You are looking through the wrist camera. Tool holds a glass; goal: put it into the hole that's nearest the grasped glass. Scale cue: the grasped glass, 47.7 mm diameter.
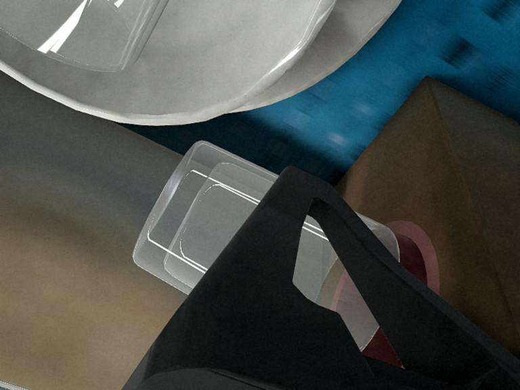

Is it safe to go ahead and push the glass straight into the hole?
No. Swing the glass's back end 6 degrees toward the bottom of the picture, pivoting on its leading end. Shift the glass 0.6 mm toward the bottom of the picture and 0.9 mm further from the camera. Then slide it straight in.
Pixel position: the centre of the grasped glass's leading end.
[348, 294]
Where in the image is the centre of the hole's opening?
[373, 305]
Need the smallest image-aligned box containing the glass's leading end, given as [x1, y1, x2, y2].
[307, 226, 401, 373]
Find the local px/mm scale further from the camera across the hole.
1.7
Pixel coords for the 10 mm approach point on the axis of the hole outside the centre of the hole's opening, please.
[345, 295]
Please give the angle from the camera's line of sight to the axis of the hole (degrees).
59 degrees
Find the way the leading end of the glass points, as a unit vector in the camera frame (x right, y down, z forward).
[0.87, 0.48, 0.13]
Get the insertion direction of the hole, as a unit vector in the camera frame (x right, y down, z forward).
[0.91, 0.38, 0.17]
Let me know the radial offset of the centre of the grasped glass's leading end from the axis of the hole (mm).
1.1 mm
